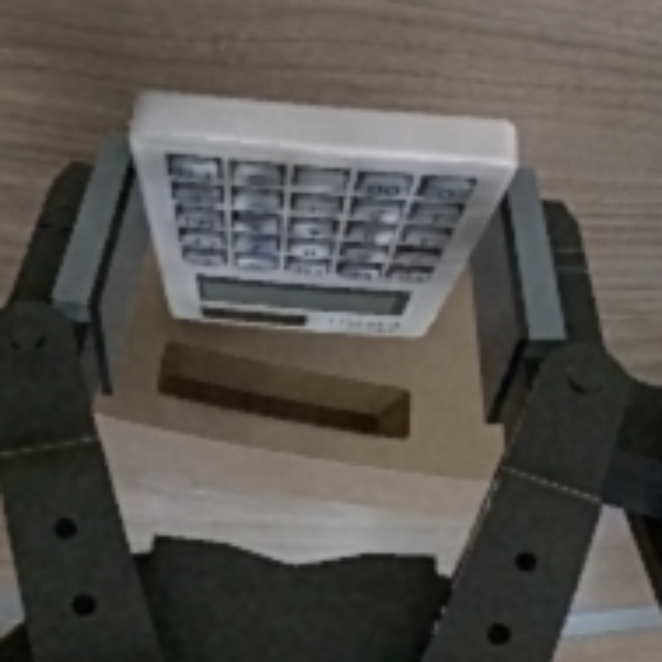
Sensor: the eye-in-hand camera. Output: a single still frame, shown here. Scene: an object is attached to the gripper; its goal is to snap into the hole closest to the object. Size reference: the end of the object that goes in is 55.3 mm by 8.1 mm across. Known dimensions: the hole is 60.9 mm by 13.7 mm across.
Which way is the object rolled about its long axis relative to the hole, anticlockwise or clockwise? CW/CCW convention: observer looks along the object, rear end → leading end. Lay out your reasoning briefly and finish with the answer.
Across its leading end, its midline runs from x=174, y=302 to x=422, y=322
Matched to the hole, that would run from x=175, y=297 to x=422, y=326
So it's rolled about 2° anticlockwise
=> anticlockwise

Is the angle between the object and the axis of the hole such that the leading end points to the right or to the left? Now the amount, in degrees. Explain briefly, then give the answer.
Leading end at x=298, y=314
50 mm back along its center line: x=311, y=229
If it were straight, that would be at x=387, y=204
The difference has a component of 73.4 px to the left
At about 5.46 px/mm, that's 73.4 / 5.46 = 13.4 mm
Its rear end leans asin(13.4 / 50) = 16° that way, so its leading end points to the right
=> right, 16°

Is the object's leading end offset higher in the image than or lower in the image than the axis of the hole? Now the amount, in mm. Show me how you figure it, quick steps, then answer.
Leading end at x=298, y=314, hole at x=289, y=394
Gap along the axis ≈ 20.0 mm
Pushed straight in, it lands at x=272, y=346
Its miss has a component of 45.5 px toward the top of the picture
Scale that way ≈ 3.9 px/mm
Offset = 45.5 / 3.9 = 11.7 mm
=> higher, 11.7 mm

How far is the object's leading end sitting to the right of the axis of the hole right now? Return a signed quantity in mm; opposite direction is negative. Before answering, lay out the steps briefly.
Leading end at x=298, y=314, hole at x=289, y=394
Gap along the axis ≈ 20.0 mm
Pushed straight in, it lands at x=272, y=346
Its miss has a component of 17.8 px to the left
Scale that way ≈ 4.14 px/mm
Offset = 17.8 / 4.14 = 4.3 mm
=> -4.3

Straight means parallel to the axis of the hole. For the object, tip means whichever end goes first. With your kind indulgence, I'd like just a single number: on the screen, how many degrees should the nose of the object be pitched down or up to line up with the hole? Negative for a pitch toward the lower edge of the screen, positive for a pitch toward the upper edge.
-7°

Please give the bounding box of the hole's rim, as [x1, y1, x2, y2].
[155, 339, 411, 441]

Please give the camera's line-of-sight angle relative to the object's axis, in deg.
17°
